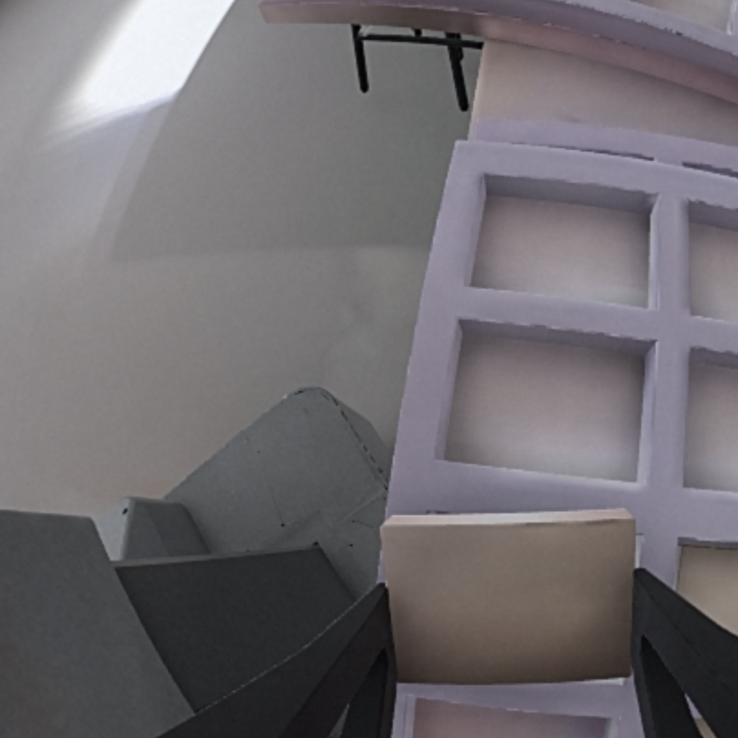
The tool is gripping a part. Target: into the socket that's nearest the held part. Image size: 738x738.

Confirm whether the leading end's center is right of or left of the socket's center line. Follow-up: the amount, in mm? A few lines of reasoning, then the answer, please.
Leading end at (511,592), socket at (526,602)
Gap along the axis ≈ 15.7 mm
Pushed straight in, it lands at (511,584)
Its miss has a component of 15.1 px left
Scale that way ≈ 3.91 px/mm
Offset = 15.1 / 3.91 = 3.9 mm
=> 3.9 mm left

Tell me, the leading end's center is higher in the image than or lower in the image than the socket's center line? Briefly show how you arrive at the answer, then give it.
Leading end at (511,592), socket at (526,602)
Gap along the axis ≈ 15.7 mm
Pushed straight in, it lands at (511,584)
Its miss has a component of 18.6 px up in the image
Scale that way ≈ 3.8 px/mm
Offset = 18.6 / 3.8 = 4.9 mm
=> Higher

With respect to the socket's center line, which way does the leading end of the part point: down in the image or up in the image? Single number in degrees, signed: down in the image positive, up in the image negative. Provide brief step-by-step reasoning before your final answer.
Leading end at (511,592)
10 mm back along its center line: (510,609)
If it were straight, that would be at (510,599)
The difference has a component of 10.5 px down in the image
At about 4.66 px/mm, that's 10.5 / 4.66 = 2.3 mm
Its back end leans asin(2.3 / 10) = 13° that way, so its leading end points up in the image
=> -13

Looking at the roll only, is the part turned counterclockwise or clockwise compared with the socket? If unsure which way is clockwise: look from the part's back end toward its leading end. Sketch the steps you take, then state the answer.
Across its leading end, its midline runs from (397,593) to (625,586)
Matched to the socket, that would run from (397,577) to (623,602)
So it's rolled about 9° counterclockwise
=> Counterclockwise

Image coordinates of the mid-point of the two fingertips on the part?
(510,600)

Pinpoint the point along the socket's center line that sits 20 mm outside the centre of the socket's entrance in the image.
(528,617)

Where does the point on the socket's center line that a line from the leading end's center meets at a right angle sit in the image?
(528,613)
